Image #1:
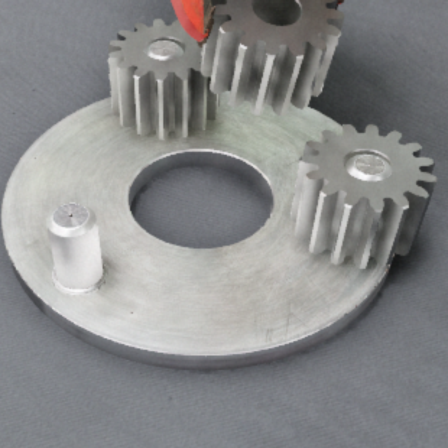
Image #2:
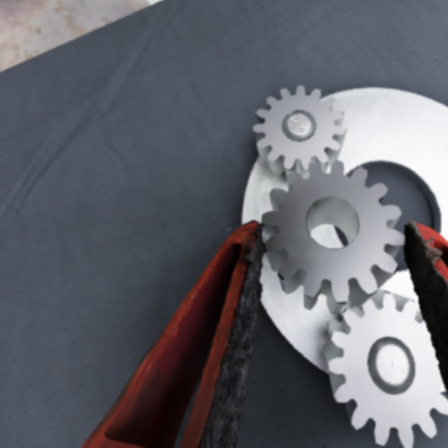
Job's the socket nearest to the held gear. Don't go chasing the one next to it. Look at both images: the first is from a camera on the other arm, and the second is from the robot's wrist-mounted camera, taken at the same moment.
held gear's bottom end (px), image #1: (262, 69)
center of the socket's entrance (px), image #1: (200, 195)
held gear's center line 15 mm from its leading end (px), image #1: (270, 34)
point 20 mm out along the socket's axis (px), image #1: (202, 149)
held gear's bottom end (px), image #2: (327, 245)
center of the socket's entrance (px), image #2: (386, 212)
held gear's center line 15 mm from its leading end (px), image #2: (330, 232)
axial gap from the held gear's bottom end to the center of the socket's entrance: 32.1 mm
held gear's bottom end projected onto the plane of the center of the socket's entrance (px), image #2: (323, 249)
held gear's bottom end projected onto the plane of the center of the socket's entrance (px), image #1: (254, 146)
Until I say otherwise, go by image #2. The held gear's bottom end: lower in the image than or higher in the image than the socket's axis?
lower
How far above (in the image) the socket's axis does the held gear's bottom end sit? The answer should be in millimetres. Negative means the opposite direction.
-16.3
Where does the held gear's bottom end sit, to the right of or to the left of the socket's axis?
left
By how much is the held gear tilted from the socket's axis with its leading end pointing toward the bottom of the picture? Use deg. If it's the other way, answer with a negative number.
13
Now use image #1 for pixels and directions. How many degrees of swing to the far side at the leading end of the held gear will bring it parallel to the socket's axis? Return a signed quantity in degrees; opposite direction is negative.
-11
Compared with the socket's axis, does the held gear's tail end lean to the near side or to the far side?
near side
